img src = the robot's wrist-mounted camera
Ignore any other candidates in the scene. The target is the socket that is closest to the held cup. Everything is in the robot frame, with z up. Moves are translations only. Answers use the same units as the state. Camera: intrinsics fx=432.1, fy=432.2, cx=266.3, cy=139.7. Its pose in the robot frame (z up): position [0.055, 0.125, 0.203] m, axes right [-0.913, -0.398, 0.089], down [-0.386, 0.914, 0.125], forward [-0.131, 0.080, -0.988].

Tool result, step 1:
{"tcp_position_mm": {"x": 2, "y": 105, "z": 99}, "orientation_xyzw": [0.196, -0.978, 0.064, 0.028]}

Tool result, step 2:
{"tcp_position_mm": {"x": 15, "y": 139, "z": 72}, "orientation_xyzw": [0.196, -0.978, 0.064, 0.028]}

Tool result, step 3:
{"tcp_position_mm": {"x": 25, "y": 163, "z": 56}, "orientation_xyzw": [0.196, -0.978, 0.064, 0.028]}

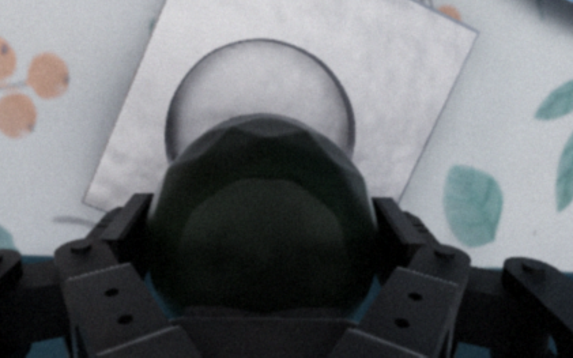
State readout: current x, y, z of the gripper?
{"x": 25, "y": 163, "z": 56}

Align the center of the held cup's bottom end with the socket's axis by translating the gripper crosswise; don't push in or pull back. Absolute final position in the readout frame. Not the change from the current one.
{"x": 36, "y": 136, "z": 56}

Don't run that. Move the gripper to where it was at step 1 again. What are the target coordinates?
{"x": 2, "y": 105, "z": 99}
